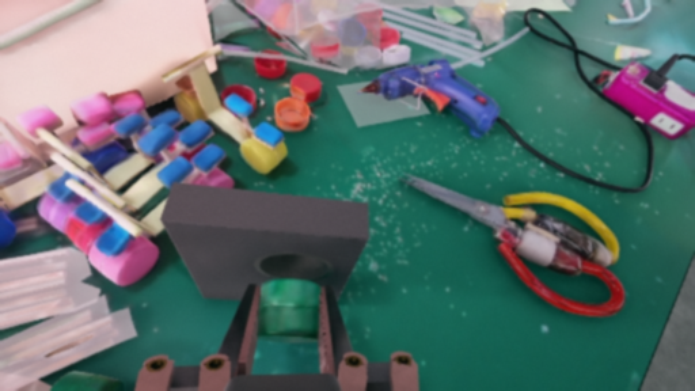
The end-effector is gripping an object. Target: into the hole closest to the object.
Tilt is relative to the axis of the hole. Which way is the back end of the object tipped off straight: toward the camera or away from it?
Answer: The back end is tipped away from the camera.
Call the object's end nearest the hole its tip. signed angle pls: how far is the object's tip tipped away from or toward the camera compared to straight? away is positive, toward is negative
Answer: -4°
